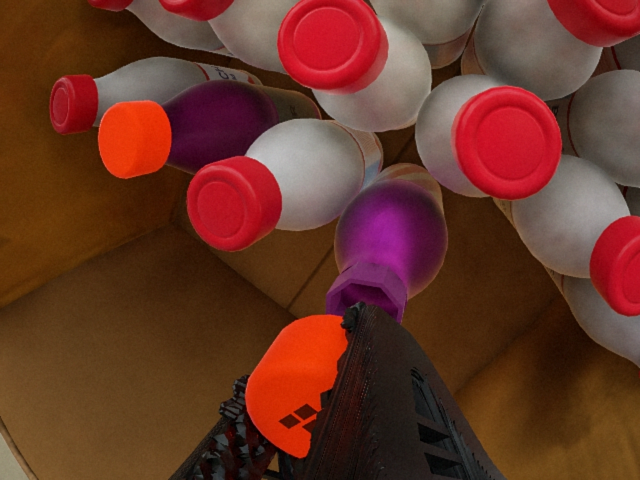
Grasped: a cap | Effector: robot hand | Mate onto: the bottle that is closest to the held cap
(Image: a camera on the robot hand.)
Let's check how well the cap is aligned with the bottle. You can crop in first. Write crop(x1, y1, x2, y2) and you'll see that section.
crop(260, 190, 520, 450)
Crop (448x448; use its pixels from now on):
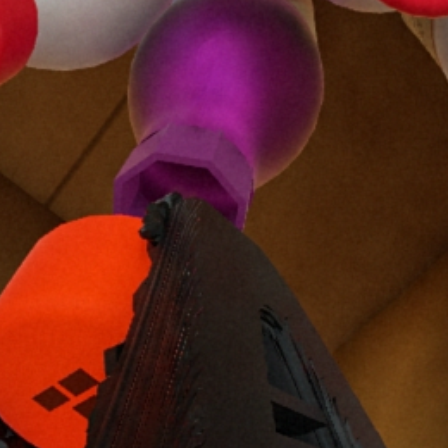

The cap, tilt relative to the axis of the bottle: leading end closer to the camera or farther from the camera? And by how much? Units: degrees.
3.6 degrees farther

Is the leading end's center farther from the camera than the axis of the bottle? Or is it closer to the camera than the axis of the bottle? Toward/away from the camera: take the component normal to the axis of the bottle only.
Closer

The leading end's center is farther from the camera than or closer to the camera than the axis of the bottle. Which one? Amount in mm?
3.2 mm closer

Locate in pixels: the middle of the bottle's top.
(177, 215)

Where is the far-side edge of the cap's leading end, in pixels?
(99, 384)

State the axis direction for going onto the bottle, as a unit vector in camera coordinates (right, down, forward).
[0.32, -0.34, 0.88]

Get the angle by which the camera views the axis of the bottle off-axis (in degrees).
35.1

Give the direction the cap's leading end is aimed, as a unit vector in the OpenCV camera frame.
[0.28, -0.29, 0.91]

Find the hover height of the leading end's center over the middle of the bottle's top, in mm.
29.4

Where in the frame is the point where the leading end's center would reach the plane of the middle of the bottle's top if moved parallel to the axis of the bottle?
(179, 199)

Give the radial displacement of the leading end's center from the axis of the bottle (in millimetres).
3.3
